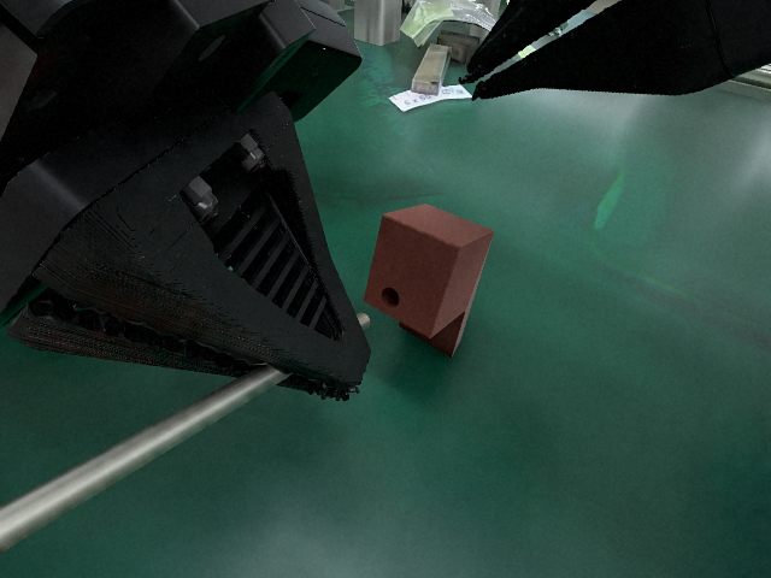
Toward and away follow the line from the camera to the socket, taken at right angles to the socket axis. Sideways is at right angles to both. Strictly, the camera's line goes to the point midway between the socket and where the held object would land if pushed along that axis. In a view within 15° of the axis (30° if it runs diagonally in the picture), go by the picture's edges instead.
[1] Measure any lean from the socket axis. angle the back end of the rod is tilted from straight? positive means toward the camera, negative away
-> +4.9°
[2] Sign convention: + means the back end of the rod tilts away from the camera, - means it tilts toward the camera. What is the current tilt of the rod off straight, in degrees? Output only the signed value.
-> -4.9
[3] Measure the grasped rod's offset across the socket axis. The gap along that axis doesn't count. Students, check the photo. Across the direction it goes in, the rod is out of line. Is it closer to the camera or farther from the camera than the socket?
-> Closer
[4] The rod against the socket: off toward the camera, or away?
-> toward the camera
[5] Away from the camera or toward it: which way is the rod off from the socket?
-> toward
